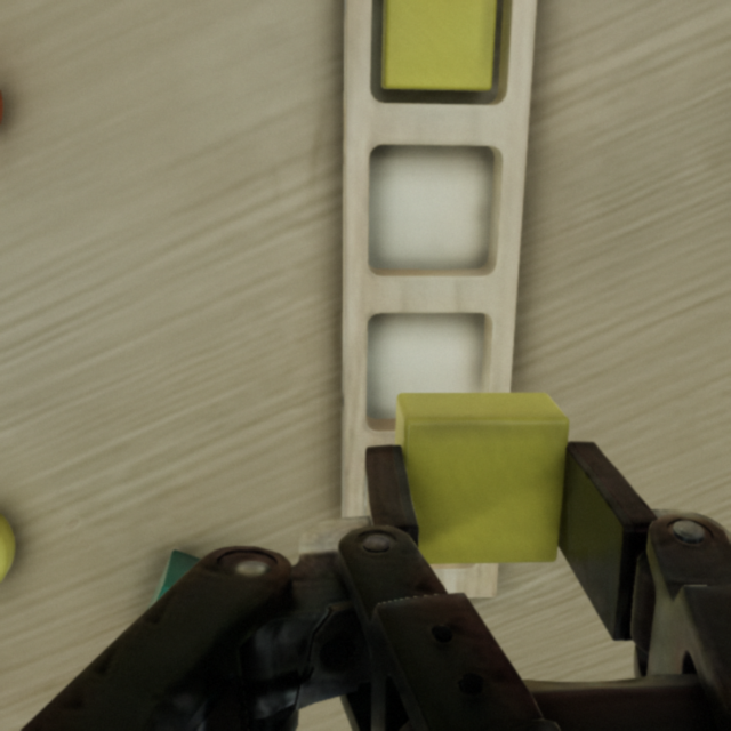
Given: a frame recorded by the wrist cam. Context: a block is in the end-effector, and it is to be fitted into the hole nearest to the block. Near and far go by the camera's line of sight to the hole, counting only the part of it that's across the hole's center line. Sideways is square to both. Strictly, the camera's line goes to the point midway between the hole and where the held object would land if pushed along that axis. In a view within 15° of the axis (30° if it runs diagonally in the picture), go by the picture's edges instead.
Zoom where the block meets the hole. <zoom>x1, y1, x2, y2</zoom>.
<zoom>230, 180, 660, 610</zoom>
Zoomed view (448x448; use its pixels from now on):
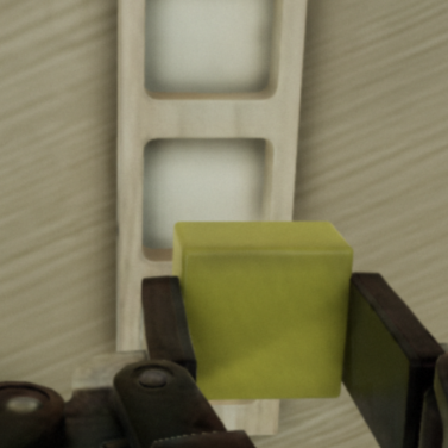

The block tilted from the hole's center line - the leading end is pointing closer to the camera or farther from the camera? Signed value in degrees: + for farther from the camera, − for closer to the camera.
+1

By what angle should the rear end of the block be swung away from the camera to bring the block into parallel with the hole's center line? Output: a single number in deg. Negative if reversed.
+1

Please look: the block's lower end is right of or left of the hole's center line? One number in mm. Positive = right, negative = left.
-0.6

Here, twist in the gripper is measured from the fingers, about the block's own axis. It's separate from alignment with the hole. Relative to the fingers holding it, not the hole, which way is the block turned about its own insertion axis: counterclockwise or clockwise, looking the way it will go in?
Clockwise

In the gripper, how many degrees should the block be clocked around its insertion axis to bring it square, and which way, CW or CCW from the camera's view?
2° CCW

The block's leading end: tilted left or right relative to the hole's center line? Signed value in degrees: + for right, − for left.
0

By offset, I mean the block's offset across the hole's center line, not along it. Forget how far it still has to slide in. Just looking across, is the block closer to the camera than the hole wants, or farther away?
closer
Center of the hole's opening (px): (206, 201)
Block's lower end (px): (248, 292)
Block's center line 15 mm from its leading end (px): (263, 323)
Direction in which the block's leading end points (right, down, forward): [-0.07, -0.28, 0.96]
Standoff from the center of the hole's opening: 91.6 mm
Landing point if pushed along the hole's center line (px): (190, 171)
